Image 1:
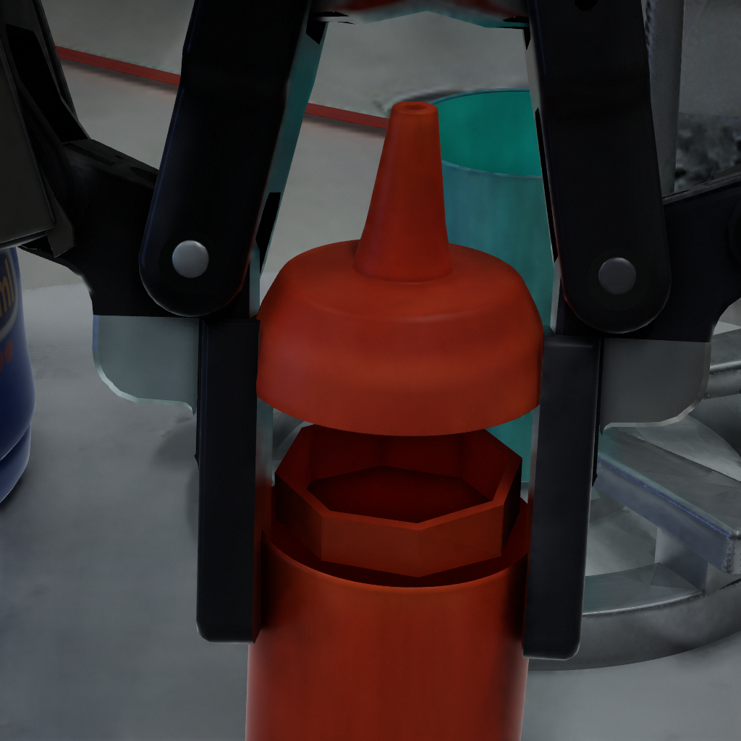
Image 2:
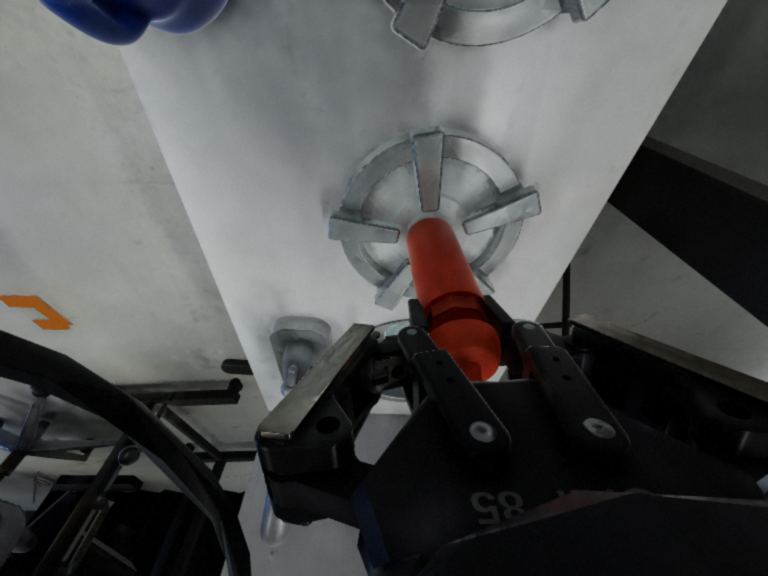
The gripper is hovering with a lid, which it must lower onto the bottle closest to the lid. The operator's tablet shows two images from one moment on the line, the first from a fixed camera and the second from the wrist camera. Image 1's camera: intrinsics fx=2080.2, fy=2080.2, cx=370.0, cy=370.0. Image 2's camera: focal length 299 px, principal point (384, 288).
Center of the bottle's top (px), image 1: (400, 465)
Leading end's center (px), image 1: (397, 378)
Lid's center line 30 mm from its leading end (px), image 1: (403, 128)
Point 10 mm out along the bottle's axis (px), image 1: (401, 390)
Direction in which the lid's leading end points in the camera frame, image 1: [-0.02, 0.92, 0.38]
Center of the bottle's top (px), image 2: (457, 326)
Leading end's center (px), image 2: (460, 346)
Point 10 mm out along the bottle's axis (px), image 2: (460, 343)
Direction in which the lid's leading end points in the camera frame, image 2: [0.00, -0.60, 0.80]
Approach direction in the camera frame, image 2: [0.00, -0.67, 0.74]
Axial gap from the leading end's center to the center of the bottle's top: 12 mm
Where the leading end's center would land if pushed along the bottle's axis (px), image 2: (455, 327)
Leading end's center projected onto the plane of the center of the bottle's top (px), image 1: (395, 465)
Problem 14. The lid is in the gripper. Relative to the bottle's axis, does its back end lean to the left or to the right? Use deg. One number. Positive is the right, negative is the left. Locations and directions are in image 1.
0
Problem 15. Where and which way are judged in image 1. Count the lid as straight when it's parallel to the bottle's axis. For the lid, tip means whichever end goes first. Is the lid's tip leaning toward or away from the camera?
It's leaning toward the camera.
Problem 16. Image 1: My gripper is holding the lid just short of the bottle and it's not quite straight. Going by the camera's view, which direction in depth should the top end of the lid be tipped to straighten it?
Toward the camera
